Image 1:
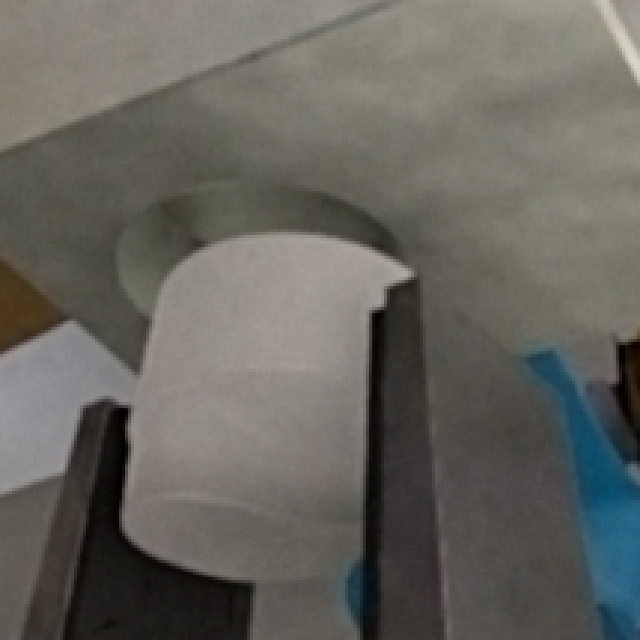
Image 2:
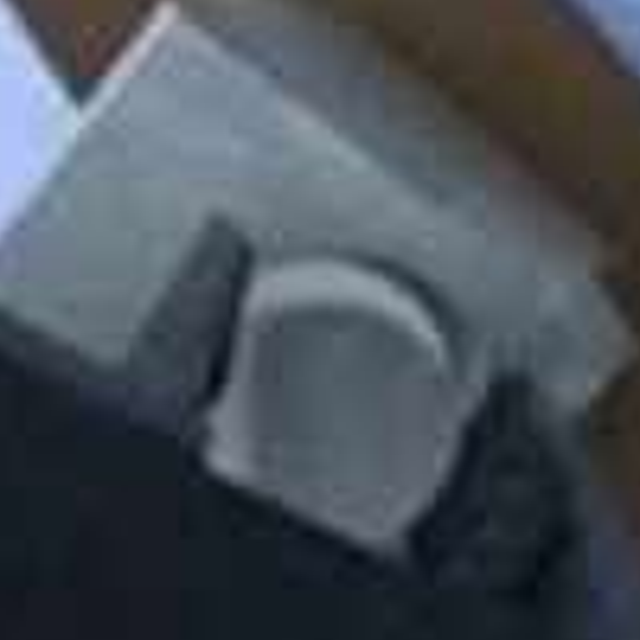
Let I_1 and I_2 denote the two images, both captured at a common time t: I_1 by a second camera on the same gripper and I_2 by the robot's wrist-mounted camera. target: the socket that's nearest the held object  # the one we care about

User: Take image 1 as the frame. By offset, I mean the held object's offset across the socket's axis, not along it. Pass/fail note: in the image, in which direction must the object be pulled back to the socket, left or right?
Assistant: Left
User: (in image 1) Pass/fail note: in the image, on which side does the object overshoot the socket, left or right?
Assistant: Right
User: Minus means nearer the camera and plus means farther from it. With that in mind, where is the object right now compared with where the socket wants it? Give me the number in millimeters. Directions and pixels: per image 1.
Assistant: -2.8 mm
